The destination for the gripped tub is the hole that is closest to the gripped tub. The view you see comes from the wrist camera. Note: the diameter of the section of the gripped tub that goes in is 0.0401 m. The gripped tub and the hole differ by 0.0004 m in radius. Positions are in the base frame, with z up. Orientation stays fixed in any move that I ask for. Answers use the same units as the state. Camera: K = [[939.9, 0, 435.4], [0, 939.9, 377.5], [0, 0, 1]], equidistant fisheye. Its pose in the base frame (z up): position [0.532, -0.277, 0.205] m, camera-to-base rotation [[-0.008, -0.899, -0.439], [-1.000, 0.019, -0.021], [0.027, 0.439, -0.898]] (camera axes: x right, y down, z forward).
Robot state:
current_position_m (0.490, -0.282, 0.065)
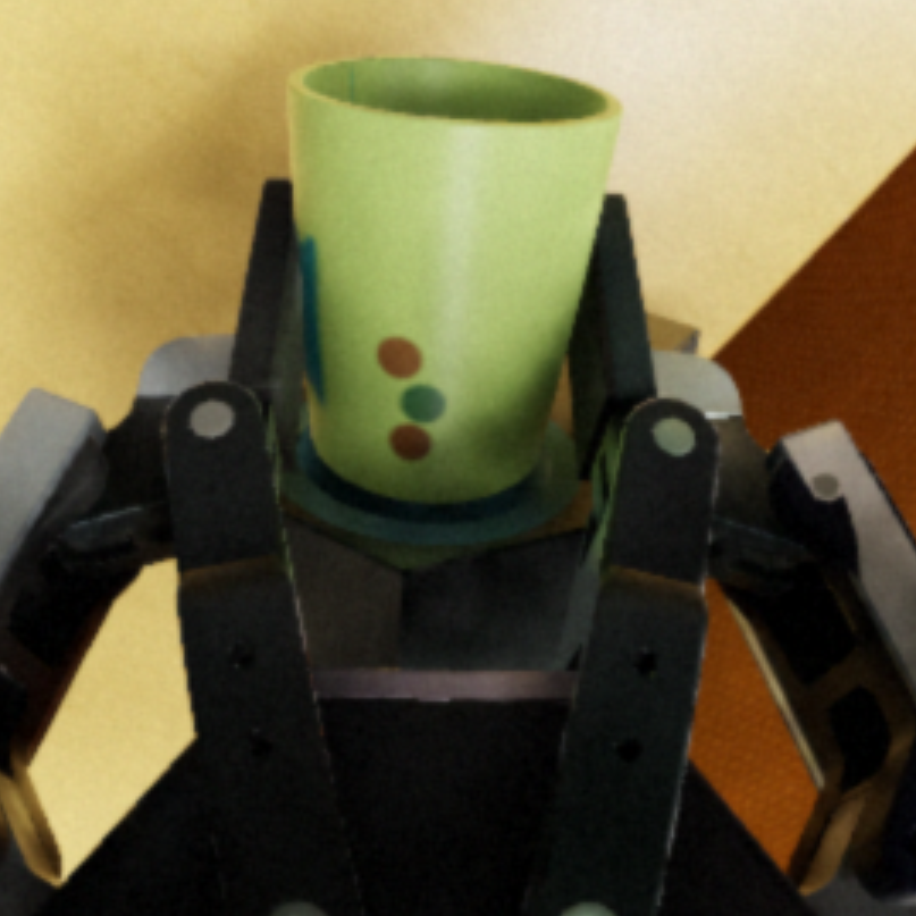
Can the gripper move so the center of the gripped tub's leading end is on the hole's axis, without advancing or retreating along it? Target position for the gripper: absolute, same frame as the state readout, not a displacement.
(0.490, -0.282, 0.063)
